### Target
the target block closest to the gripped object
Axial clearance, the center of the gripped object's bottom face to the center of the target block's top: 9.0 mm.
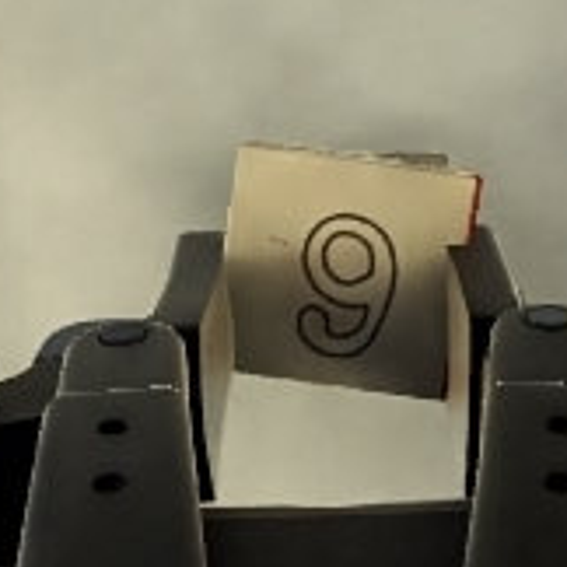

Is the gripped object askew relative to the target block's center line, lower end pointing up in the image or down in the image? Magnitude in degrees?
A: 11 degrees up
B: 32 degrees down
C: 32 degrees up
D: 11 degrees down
A
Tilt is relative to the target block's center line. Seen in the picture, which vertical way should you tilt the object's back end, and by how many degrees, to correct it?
Up, 11°
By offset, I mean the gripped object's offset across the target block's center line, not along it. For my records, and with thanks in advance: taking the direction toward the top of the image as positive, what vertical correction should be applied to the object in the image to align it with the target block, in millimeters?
+2 mm
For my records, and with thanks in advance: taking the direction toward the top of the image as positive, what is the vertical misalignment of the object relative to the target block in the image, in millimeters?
-2 mm
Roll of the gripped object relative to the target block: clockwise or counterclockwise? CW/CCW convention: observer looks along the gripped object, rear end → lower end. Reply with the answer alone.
clockwise
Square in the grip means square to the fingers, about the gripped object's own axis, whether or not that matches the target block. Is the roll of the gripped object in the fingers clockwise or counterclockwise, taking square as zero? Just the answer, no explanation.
clockwise
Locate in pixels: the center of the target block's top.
(345,243)
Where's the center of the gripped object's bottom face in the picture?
(344,249)
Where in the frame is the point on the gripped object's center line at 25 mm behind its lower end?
(346,268)
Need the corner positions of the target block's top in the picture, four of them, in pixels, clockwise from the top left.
(248,146), (449,153), (442,344), (240,335)
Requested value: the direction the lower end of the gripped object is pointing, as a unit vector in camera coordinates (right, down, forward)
[0.04, -0.15, 0.99]
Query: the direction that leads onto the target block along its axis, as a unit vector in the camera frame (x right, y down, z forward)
[0.07, 0.04, 1.00]
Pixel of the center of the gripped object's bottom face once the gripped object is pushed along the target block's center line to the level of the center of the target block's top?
(345,255)
